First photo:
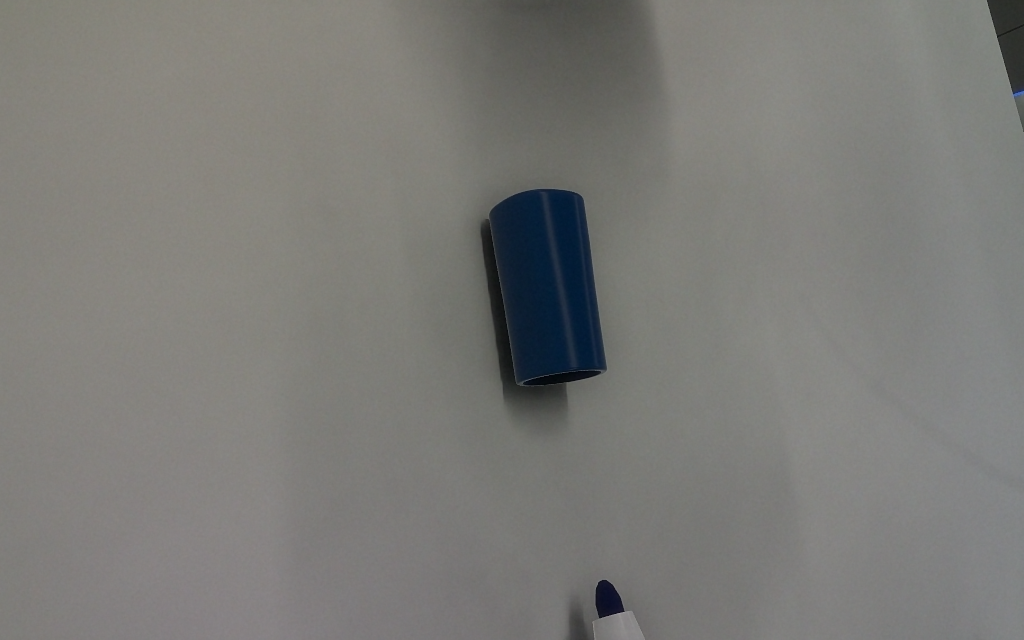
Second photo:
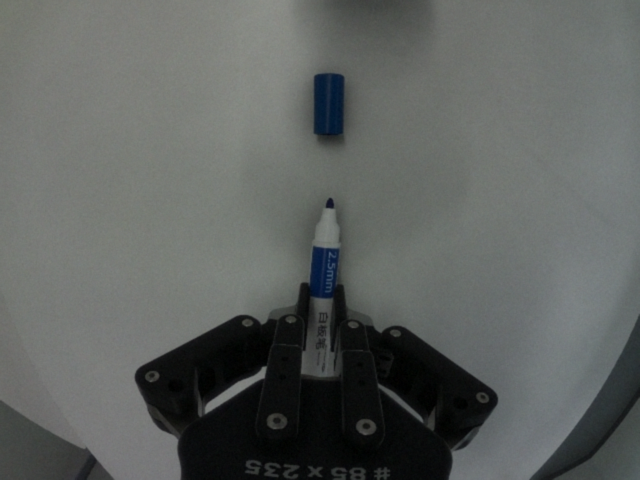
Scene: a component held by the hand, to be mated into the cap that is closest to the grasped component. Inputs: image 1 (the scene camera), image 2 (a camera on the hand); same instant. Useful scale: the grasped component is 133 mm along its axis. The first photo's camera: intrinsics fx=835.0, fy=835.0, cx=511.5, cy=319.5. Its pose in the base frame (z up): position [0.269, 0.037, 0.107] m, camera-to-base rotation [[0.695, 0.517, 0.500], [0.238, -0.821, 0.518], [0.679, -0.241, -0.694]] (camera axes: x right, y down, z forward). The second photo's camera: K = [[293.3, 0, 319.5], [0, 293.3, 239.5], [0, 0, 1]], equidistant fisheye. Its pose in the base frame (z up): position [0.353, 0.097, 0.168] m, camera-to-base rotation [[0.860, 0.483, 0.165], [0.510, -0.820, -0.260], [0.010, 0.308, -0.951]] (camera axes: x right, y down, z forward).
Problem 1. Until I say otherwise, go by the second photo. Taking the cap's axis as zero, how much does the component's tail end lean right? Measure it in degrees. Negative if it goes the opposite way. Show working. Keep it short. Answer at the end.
Leading end at [330, 197]
50 mm back along its center line: [322, 287]
If it were straight, that would be at [328, 280]
The difference has a component of 6.0 px left
At about 1.72 px/mm, that's 6.0 / 1.72 = 3.5 mm
Its tail end leans asin(3.5 / 50) = 4° that way, so its leading end points right
So: -4
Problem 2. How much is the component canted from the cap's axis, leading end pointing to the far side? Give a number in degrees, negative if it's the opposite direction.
14
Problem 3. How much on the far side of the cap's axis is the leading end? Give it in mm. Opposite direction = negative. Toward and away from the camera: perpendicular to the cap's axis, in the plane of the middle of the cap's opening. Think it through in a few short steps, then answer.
The second photo: leading end at [330, 197], cap at [328, 134]
The first photo: leading end at [602, 579], cap at [561, 378]
Let g be the gap along the axis, d the offset away from the second photo's camera, and s the offset to the right in the second photo
s ≈ 1.8 mm
In the second photo it looks 34.6 mm out along the axis: 1.0 g + 0.04 d = 34.6
In the first photo it looks 1.7 mm across the axis (right is positive): -0.71 d + 0.7 s = 1.7
Solving: g = 34.6 mm, d = -0.6 mm
So: -0.6
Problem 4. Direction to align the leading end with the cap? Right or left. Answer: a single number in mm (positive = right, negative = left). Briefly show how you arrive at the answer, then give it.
Leading end at [330, 197], cap at [328, 134]
Gap along the axis ≈ 34.6 mm
Pushed straight in, it lands at [331, 134]
Its miss has a component of 3.4 px right
Scale that way ≈ 1.88 px/mm
Offset = 3.4 / 1.88 = 1.8 mm
So: -1.8
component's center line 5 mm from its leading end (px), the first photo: [610, 610]
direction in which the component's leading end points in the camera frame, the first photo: [-0.24, -0.88, 0.41]
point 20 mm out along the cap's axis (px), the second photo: [327, 171]
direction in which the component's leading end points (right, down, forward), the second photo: [0.09, -0.99, -0.07]
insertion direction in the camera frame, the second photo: [0.01, -0.95, -0.31]
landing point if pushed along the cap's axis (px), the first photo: [571, 377]
